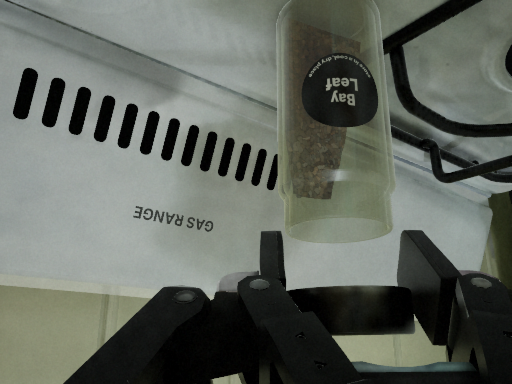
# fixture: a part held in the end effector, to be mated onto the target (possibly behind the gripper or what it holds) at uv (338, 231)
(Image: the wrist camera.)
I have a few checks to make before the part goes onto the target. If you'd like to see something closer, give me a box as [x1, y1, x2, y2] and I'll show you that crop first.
[210, 144, 450, 384]
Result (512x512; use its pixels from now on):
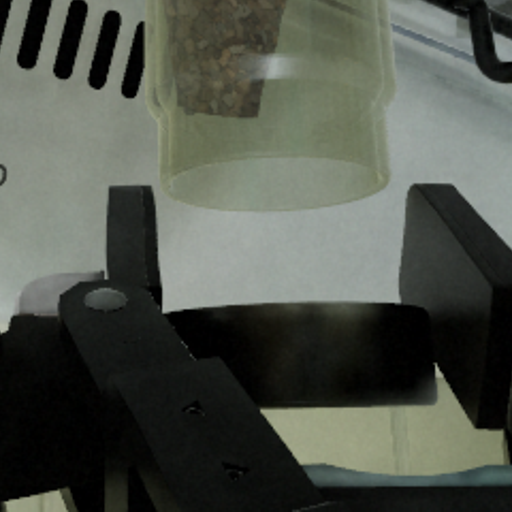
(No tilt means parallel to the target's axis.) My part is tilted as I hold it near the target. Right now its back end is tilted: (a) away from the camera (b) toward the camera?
a
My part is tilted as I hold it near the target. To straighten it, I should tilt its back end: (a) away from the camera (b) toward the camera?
b
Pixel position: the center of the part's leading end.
(283, 315)
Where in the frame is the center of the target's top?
(273, 187)
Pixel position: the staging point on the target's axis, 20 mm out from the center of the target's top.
(279, 309)
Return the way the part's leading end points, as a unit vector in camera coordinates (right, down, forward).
[-0.02, -0.96, 0.29]
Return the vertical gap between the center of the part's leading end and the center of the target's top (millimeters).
21
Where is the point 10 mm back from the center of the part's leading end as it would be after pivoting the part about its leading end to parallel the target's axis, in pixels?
(286, 381)
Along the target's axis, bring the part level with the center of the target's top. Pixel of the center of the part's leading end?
(276, 183)
